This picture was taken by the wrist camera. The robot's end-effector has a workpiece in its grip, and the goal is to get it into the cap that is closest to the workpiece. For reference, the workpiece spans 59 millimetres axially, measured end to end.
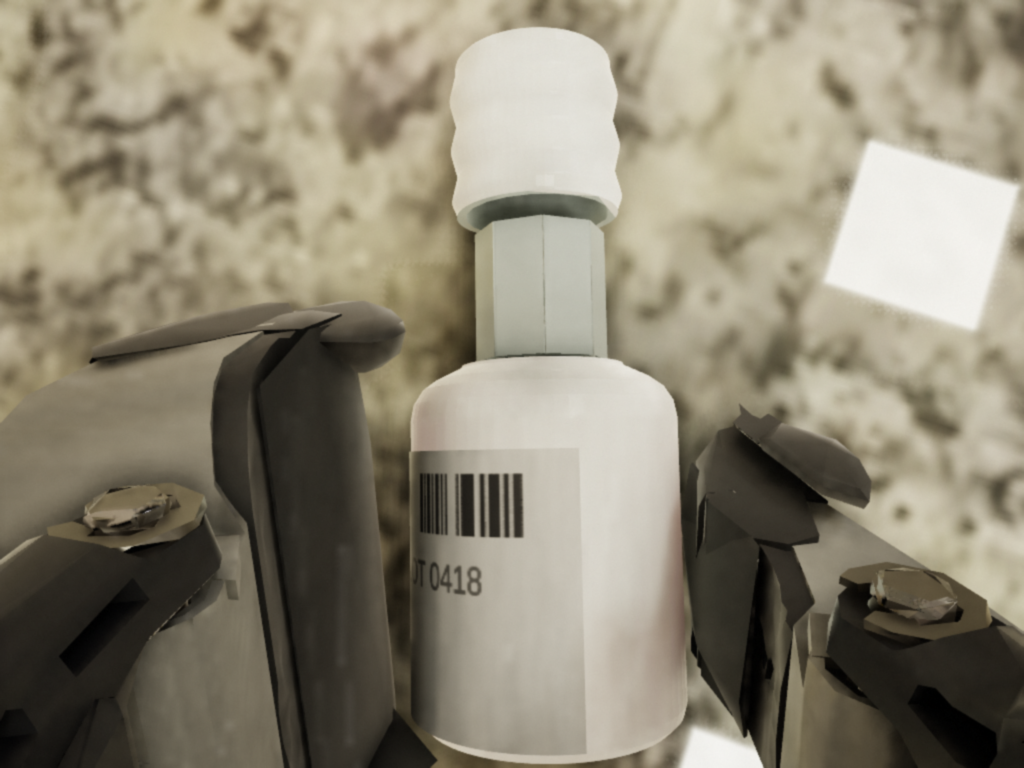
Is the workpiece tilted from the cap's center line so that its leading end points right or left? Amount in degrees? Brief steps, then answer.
Leading end at (539, 234)
50 mm back along its center line: (547, 641)
If it were straight, that would be at (552, 641)
The difference has a component of 4.8 px left
At about 8.33 px/mm, that's 4.8 / 8.33 = 0.6 mm
Its tail end leans asin(0.6 / 50) = 1° that way, so its leading end points right
Answer: 1 degree right
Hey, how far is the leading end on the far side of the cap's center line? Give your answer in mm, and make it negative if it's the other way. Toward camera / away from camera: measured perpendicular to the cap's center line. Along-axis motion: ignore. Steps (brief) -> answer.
Leading end at (539, 234), cap at (537, 216)
Gap along the axis ≈ 1.7 mm
Pushed straight in, it lands at (538, 220)
Its miss has a component of 4.3 px to the far side
Scale that way ≈ 2.37 px/mm
Offset = 4.3 / 2.37 = 1.8 mm
Answer: +1.8
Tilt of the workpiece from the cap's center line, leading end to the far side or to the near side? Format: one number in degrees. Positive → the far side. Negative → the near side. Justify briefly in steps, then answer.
Leading end at (539, 234)
50 mm back along its center line: (547, 641)
If it were straight, that would be at (552, 641)
The difference has a component of 0.1 px to the near side
At about 1.97 px/mm, that's 0.1 / 1.97 = 0.1 mm
Its tail end leans asin(0.1 / 50) = 0° that way
Answer: 0
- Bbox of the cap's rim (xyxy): [466, 193, 609, 236]
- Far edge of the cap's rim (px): (538, 236)
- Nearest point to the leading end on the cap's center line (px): (537, 230)
